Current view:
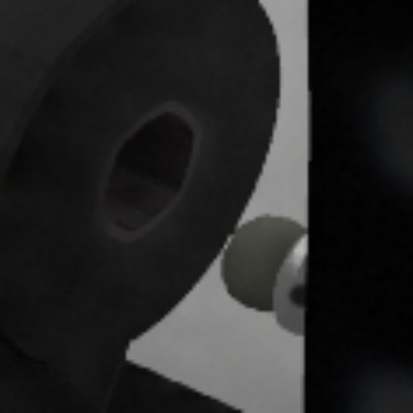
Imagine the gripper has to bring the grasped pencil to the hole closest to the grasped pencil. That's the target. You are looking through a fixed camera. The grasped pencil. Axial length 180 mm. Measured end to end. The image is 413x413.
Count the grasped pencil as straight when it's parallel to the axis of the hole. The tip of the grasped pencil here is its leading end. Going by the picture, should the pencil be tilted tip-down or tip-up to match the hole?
tip-up
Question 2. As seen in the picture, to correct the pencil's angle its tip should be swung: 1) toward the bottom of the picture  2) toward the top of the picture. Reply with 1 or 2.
2
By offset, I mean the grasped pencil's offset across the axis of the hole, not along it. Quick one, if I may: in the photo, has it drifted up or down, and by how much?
Down, 2.3 mm
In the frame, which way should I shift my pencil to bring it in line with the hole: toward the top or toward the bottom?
top
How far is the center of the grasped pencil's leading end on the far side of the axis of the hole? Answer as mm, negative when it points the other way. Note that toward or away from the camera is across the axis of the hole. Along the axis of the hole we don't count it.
+2.4
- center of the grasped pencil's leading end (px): (233, 249)
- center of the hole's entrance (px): (150, 171)
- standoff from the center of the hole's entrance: 6.5 mm
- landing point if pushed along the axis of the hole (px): (151, 211)
